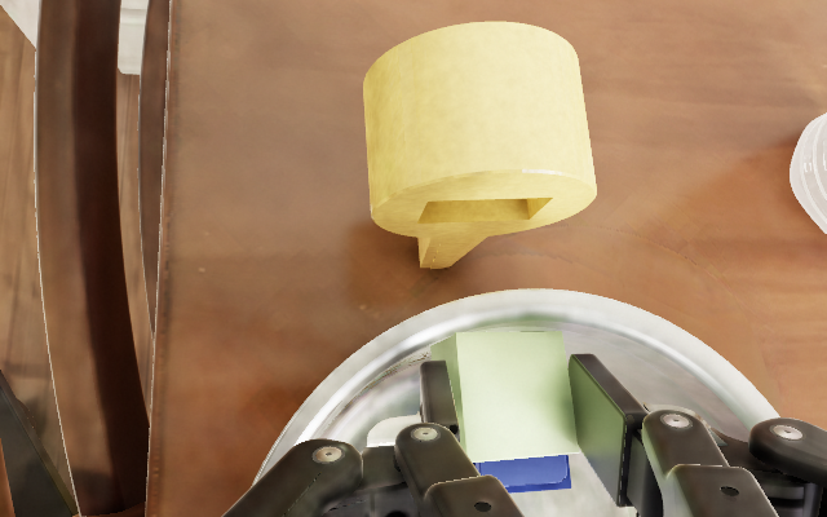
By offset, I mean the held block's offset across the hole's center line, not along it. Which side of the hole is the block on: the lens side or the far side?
the far side
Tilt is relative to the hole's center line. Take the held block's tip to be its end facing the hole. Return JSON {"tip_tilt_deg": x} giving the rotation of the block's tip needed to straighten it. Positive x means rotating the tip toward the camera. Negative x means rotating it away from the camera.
{"tip_tilt_deg": 4}
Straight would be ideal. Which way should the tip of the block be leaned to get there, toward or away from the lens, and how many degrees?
Toward the lens, 4°
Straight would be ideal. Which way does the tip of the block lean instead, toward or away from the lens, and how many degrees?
Away from the lens, 4°
